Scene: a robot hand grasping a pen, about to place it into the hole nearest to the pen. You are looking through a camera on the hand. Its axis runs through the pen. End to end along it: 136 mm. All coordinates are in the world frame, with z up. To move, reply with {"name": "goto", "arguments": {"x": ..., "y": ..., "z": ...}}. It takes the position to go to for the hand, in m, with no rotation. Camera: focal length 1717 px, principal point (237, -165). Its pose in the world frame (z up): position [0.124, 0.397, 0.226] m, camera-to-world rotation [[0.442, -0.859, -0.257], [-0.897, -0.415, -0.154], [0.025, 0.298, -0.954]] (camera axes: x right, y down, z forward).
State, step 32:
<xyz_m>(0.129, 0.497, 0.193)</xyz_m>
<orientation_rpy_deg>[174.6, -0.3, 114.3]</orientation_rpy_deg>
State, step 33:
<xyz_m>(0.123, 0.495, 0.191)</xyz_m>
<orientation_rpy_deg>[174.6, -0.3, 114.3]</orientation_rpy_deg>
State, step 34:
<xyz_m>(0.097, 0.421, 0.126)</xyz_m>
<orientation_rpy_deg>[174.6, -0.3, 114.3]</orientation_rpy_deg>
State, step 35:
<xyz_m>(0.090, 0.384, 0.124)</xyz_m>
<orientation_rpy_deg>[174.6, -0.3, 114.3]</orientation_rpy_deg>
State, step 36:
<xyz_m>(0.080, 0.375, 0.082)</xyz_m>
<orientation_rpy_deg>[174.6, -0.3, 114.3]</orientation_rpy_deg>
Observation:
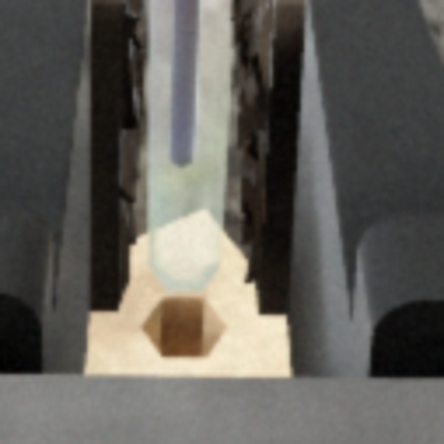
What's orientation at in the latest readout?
[174.6, -0.3, 114.3]
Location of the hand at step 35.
(0.090, 0.384, 0.124)
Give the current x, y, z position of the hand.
(0.080, 0.375, 0.082)
